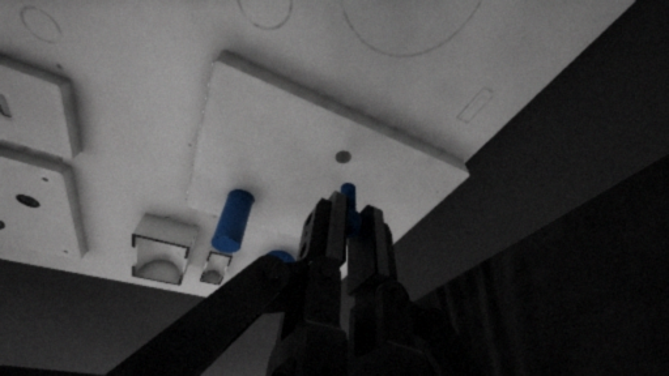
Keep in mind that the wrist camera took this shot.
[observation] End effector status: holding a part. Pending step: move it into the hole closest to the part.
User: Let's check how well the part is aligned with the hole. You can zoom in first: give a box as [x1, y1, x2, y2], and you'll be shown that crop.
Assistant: [290, 110, 430, 250]
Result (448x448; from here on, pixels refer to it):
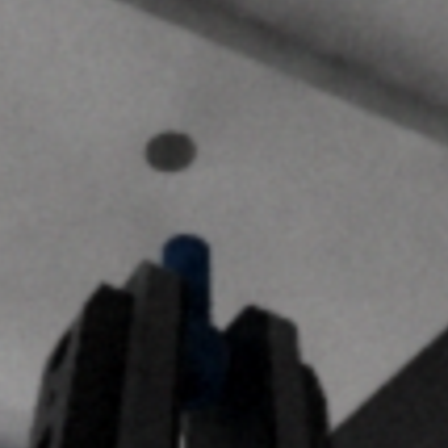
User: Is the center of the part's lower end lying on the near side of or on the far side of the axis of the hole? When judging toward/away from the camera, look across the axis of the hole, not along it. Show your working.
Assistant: Leading end at (186, 250), hole at (170, 153)
Gap along the axis ≈ 18.1 mm
Pushed straight in, it lands at (182, 180)
Its miss has a component of 27.7 px to the far side
Scale that way ≈ 4.37 px/mm
Offset = 27.7 / 4.37 = 6.3 mm
So: far side
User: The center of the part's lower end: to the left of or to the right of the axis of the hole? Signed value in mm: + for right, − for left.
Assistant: 1.8
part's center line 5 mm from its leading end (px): (185, 271)
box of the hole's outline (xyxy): [145, 132, 196, 172]
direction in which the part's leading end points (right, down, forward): [0.04, -0.70, 0.71]
